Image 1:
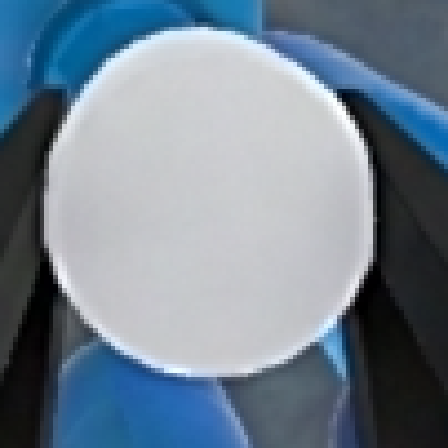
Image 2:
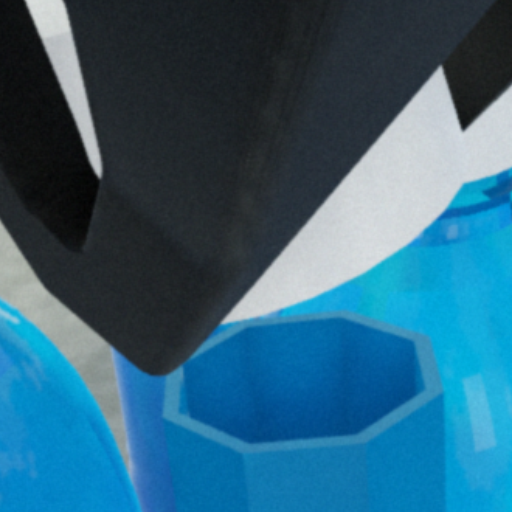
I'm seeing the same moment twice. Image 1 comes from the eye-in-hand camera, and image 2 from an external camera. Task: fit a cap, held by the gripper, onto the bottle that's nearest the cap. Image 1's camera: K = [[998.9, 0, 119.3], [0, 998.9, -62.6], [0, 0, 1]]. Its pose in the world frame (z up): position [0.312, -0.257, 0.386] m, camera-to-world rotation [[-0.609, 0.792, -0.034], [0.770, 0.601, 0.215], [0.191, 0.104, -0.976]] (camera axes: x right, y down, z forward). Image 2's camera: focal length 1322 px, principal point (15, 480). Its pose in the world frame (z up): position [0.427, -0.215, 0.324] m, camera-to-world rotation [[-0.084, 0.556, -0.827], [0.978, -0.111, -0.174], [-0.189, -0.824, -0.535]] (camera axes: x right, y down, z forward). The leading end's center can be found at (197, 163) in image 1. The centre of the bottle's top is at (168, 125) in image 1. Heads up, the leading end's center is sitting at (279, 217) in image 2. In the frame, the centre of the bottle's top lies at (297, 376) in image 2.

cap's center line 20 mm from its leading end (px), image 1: (207, 202)
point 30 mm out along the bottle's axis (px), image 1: (240, 212)
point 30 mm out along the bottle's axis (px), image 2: (268, 37)
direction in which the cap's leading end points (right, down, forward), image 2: [0.44, 0.75, 0.49]
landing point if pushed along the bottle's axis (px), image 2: (293, 377)
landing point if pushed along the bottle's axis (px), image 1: (165, 124)
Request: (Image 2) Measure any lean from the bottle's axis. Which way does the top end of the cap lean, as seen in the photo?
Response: Left
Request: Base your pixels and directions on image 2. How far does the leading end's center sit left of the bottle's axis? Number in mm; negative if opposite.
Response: 0.4
